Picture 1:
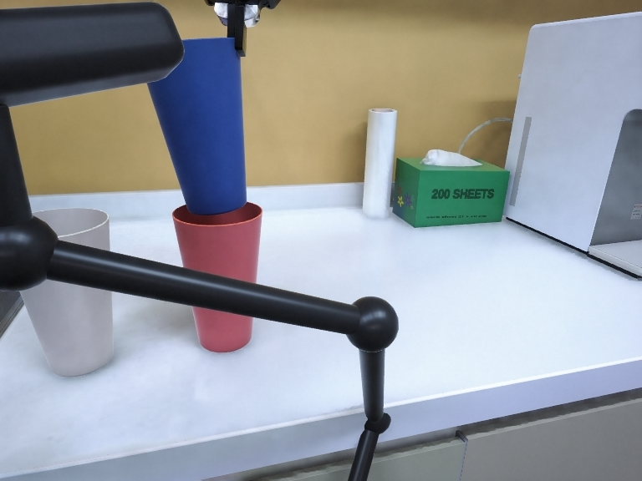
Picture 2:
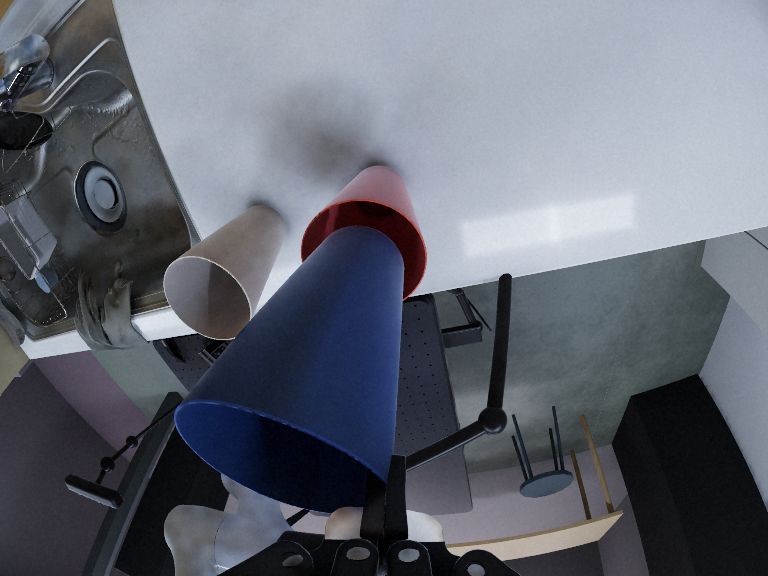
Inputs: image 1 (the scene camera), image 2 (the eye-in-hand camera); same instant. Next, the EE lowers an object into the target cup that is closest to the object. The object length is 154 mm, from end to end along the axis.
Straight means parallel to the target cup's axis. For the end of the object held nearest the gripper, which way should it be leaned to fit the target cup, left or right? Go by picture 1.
right
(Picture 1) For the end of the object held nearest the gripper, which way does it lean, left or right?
left
